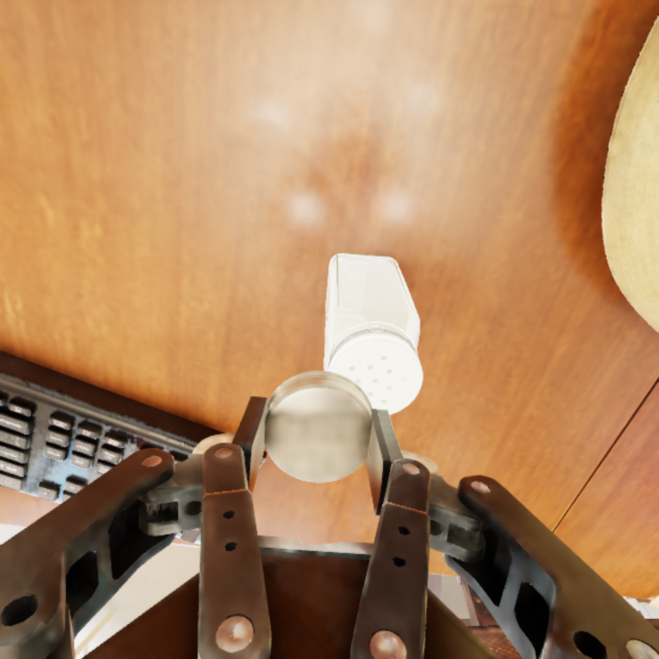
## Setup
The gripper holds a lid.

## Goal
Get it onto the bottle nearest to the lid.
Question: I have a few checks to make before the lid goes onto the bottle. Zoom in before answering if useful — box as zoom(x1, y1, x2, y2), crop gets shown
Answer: zoom(120, 220, 460, 560)
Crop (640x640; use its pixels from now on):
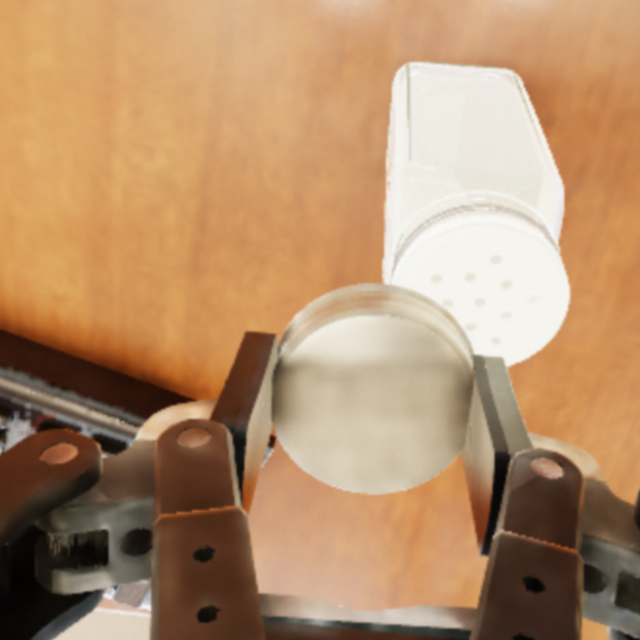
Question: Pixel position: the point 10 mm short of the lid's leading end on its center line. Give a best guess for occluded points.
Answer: [373, 401]
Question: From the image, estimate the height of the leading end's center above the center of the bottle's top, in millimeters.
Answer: 11 mm
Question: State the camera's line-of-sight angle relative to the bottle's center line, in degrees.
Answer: 36°
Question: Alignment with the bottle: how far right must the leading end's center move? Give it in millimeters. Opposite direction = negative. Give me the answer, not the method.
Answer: +24
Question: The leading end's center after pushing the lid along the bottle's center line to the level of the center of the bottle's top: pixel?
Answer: [376, 346]
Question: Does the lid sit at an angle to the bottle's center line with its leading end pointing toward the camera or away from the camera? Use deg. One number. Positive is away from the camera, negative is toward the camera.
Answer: +12
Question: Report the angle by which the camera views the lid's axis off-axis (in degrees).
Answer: 29°
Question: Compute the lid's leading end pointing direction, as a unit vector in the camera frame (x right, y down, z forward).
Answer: [0.00, -0.28, 0.96]
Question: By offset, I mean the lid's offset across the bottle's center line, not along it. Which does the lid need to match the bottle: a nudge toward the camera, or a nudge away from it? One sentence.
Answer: It needs a nudge toward the camera.
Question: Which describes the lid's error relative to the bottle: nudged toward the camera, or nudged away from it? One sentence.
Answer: It's nudged away from the camera.
